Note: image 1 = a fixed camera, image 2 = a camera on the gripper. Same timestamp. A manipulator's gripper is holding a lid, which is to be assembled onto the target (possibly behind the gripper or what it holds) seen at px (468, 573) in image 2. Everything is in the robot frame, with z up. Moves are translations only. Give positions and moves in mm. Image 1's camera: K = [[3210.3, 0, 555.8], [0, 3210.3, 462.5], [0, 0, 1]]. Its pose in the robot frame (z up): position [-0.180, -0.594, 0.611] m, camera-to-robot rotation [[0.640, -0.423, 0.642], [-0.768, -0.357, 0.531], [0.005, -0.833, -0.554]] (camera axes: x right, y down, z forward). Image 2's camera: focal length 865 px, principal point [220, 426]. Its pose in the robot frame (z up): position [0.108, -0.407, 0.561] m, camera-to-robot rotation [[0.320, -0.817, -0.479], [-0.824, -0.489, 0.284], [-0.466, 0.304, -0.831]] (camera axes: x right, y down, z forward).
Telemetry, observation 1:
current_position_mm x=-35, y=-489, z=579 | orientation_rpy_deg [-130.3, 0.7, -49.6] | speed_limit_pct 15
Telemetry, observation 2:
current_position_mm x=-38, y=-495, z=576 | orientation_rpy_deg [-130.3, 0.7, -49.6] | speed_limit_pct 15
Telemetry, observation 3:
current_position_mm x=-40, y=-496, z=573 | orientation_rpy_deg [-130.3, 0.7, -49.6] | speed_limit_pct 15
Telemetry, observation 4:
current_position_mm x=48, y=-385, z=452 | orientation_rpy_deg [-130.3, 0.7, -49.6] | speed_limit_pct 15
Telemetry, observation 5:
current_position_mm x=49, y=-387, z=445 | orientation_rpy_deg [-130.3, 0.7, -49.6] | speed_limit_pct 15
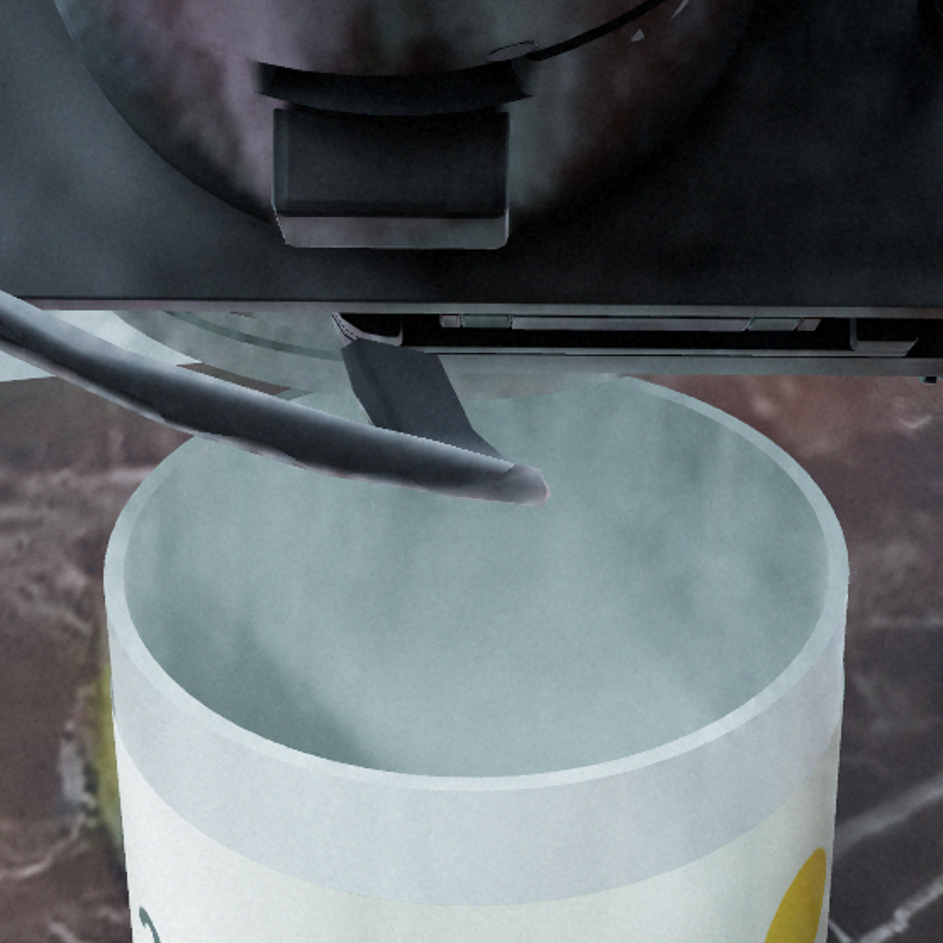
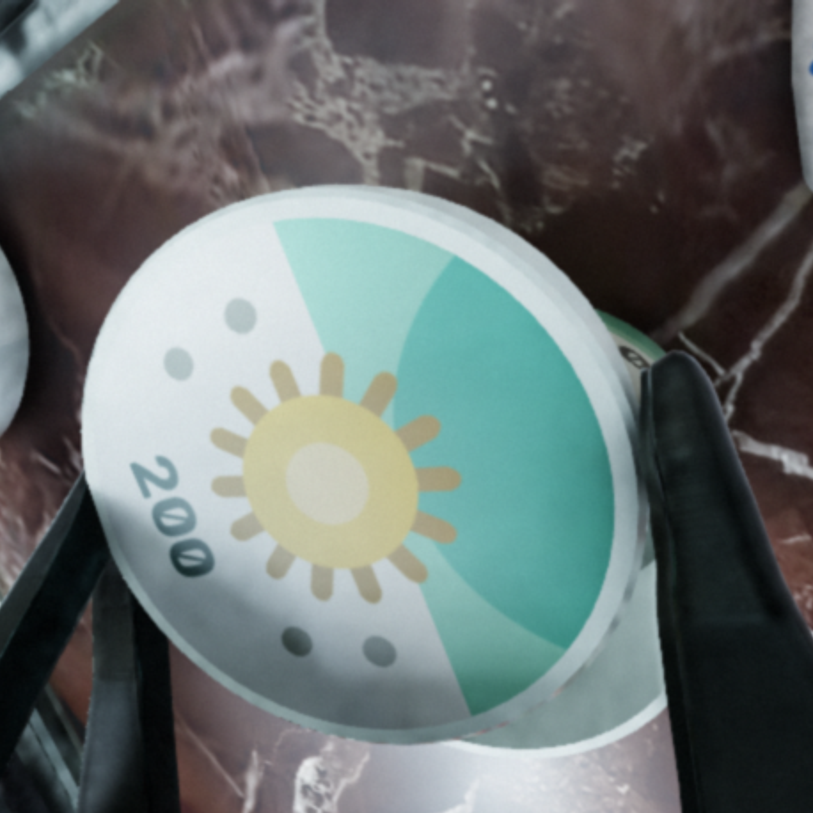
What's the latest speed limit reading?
15%
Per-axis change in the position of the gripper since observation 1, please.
x=84, y=102, z=-134
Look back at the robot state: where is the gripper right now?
x=49, y=-387, z=445
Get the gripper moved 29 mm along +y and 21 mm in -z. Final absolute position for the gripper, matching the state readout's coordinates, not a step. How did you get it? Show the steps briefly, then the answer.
Now at x=49, y=-387, z=445
Move by x=0, y=29, z=-21
x: 49 + 0 = 49
y: -387 + 29 = -358
z: 445 - 21 = 424
Answer: x=49, y=-358, z=424
